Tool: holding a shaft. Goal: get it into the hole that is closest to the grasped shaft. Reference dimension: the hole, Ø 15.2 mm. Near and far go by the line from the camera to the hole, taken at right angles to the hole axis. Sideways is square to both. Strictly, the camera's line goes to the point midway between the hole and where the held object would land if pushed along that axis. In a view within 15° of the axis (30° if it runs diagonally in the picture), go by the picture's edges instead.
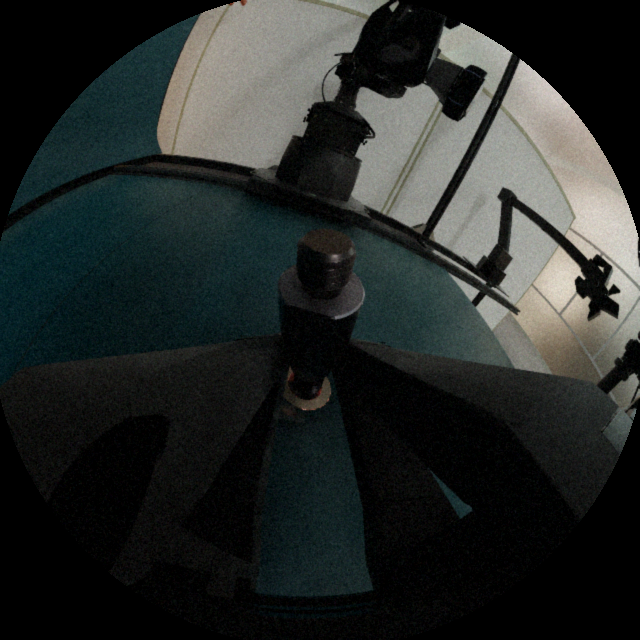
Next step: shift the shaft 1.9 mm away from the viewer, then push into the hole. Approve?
No. Swing the shaft's top 10° to the right and 15° away from the viewer, pivoting on its leading end. Then make that move, and push it straight in.
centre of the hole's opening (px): [305, 384]
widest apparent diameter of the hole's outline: 35 px
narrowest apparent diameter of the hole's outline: 28 px
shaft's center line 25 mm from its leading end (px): [312, 353]
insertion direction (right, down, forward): [-0.36, 0.70, 0.62]
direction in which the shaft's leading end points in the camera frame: [-0.10, 0.63, 0.77]
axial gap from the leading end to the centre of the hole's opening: 4.5 mm
